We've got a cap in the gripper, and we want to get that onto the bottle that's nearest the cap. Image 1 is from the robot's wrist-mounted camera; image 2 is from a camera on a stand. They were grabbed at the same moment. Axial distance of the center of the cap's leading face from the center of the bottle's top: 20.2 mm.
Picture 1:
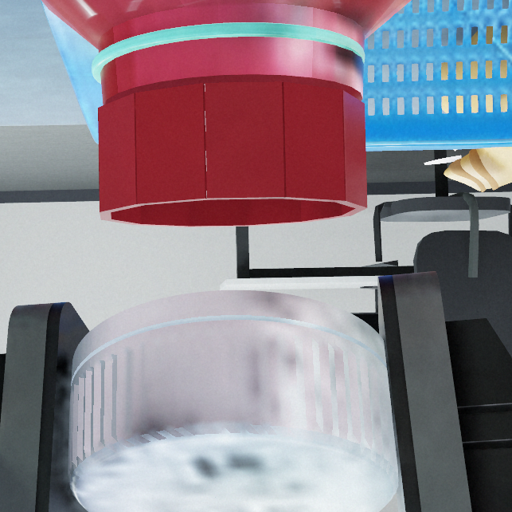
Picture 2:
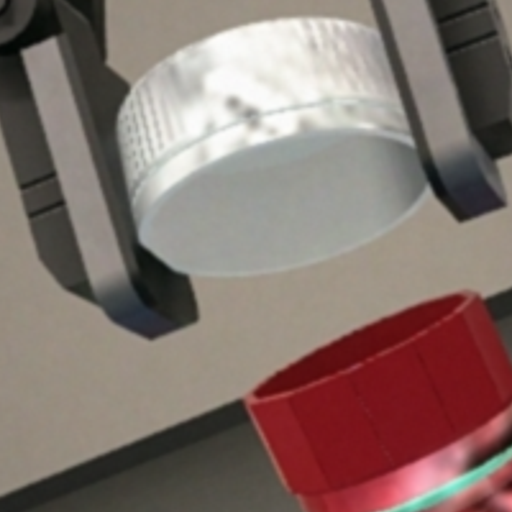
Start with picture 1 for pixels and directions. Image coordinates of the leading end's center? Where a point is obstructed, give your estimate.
(229, 371)

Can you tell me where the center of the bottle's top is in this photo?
(229, 214)

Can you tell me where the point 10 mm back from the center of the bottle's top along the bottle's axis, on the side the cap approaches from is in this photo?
(231, 291)

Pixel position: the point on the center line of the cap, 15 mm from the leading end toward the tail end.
(231, 483)

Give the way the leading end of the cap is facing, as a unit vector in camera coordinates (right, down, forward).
[0.03, -0.85, 0.52]

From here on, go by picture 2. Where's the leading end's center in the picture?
(290, 206)

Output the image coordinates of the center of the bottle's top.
(359, 345)

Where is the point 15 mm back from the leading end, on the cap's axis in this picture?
(263, 106)

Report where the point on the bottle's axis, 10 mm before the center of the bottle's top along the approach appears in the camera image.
(327, 276)

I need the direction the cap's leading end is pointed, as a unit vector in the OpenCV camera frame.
[0.26, 0.92, -0.30]

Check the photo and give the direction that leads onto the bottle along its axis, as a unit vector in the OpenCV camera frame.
[0.42, 0.89, 0.19]

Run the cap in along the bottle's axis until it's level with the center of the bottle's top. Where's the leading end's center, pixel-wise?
(356, 346)

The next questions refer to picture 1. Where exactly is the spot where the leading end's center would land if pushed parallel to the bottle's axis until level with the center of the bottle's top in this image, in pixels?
(225, 214)

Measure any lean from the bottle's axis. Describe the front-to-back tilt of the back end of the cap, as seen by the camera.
Leaning toward the camera

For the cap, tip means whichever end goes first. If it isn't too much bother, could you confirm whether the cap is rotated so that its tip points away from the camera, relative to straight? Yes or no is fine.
Yes

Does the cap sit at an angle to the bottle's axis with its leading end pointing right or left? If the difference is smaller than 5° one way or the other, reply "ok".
ok

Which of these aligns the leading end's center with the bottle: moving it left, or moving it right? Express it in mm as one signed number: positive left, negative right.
-0.5
